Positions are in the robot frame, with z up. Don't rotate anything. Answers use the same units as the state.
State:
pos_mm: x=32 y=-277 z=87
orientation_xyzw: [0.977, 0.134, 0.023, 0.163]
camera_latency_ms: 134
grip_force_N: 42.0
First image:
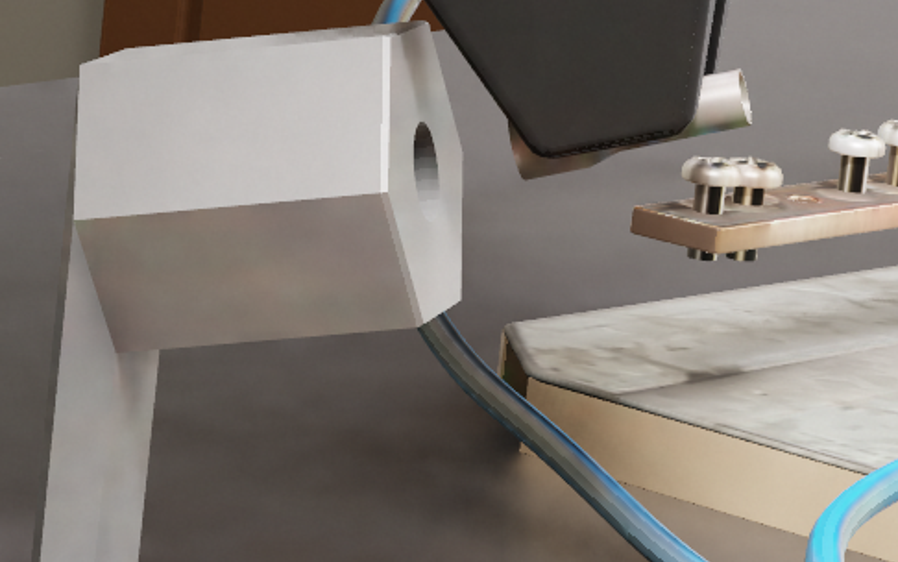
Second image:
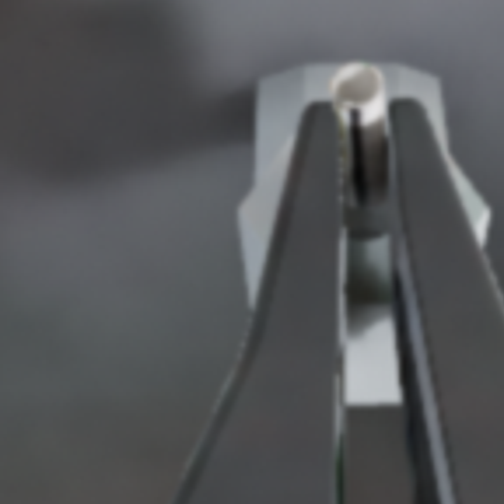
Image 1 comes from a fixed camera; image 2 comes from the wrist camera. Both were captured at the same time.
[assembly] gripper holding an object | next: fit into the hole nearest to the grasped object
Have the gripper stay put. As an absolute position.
x=32 y=-277 z=87
